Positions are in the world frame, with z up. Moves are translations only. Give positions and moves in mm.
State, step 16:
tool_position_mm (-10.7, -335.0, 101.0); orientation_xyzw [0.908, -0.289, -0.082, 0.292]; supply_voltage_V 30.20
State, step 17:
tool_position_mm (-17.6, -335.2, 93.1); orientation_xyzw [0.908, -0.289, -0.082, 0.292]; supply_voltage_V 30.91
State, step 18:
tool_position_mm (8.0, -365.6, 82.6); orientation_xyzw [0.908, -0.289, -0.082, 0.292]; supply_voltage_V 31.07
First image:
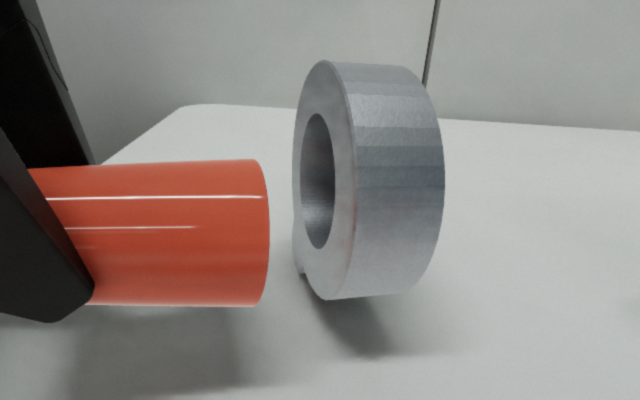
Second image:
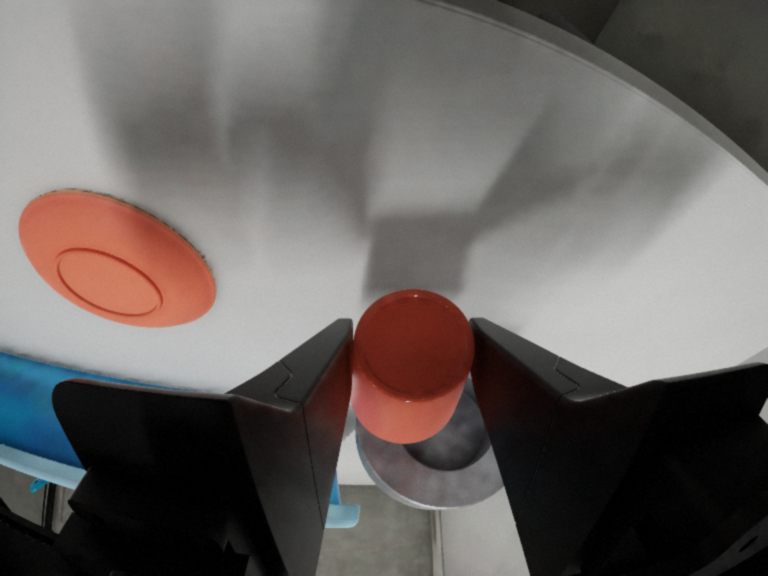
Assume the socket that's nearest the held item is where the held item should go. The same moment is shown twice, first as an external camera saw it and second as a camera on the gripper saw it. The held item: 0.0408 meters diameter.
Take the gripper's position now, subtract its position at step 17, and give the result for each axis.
(25.6, -30.4, -10.5)
